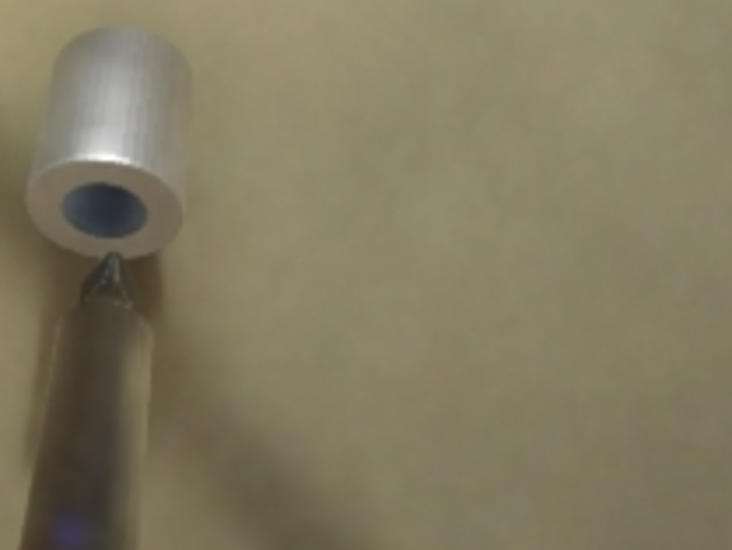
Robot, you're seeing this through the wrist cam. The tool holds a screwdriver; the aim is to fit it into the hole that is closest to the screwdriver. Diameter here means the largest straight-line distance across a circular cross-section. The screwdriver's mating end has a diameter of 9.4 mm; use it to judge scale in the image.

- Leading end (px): (114, 252)
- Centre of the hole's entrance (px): (104, 211)
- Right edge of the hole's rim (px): (148, 217)
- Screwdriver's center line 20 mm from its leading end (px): (96, 405)
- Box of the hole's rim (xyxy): [61, 183, 148, 238]
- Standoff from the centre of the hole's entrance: 8.3 mm
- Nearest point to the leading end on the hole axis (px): (96, 270)
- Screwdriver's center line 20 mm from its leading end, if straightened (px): (92, 428)
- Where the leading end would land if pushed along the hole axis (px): (122, 193)
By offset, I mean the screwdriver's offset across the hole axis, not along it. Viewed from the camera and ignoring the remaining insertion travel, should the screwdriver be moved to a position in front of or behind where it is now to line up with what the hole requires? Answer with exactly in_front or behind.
behind
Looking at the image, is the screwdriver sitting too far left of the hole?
No
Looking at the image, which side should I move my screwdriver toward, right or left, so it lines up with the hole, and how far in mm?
Left, 1.8 mm
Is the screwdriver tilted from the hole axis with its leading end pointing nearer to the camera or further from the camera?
Further
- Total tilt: 11°
